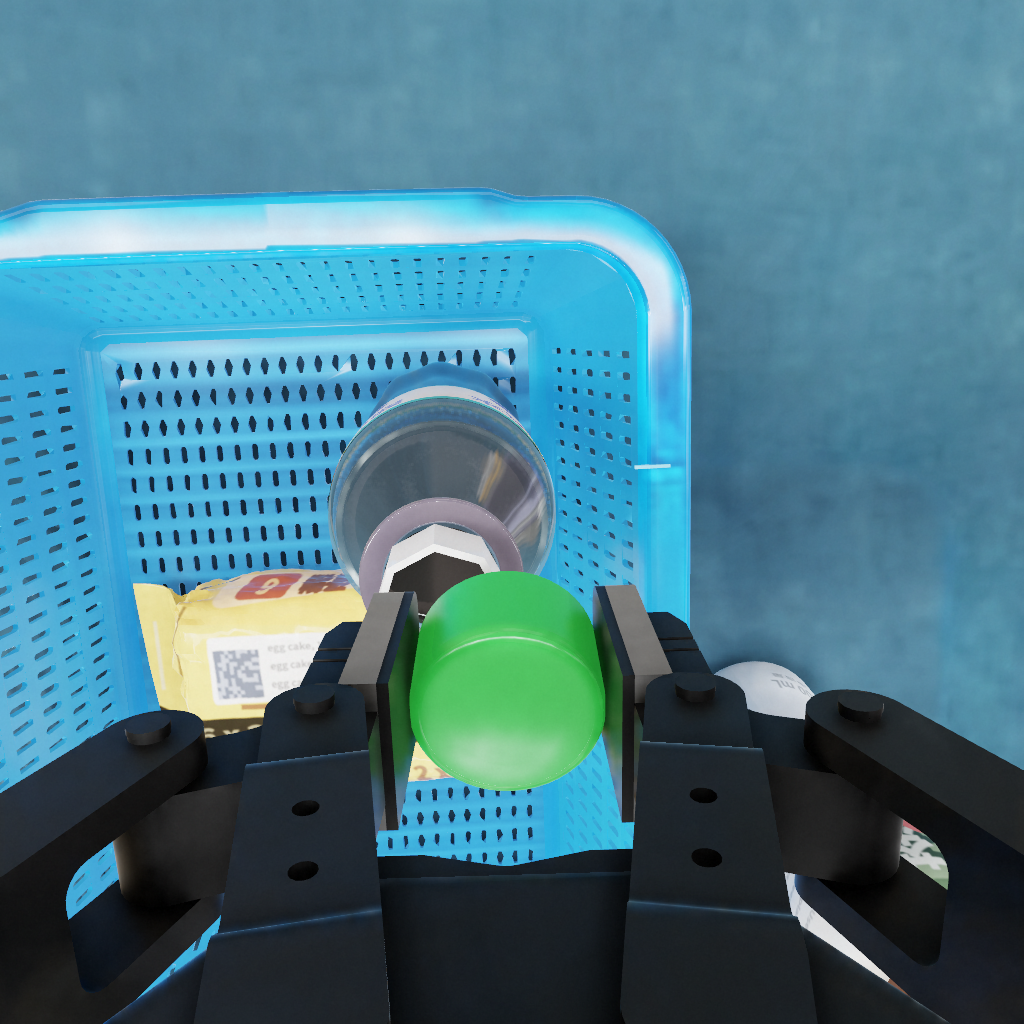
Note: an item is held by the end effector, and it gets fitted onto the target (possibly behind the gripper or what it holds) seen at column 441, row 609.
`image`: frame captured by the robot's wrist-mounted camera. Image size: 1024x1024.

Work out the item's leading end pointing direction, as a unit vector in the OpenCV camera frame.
[-0.01, -0.40, 0.92]

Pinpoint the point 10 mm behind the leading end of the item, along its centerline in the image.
(507, 683)

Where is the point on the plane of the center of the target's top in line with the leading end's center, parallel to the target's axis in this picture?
(501, 619)

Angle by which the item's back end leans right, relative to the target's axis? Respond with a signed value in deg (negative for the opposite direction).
-4

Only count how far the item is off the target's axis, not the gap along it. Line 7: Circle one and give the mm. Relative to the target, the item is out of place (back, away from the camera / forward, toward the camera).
Back, away from the camera, 3.0 mm

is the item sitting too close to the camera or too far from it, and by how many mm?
too far from the camera, 3.0 mm

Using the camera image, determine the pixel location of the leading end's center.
(506, 650)

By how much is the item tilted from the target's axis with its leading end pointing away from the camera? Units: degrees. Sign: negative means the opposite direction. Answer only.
-11

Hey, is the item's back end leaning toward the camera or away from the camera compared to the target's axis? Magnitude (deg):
Away, 11 deg

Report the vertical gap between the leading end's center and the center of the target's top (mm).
16.0 mm

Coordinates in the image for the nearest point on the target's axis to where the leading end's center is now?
(440, 639)

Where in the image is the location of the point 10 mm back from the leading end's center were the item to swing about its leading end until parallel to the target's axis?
(510, 672)

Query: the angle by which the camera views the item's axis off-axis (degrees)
32 deg
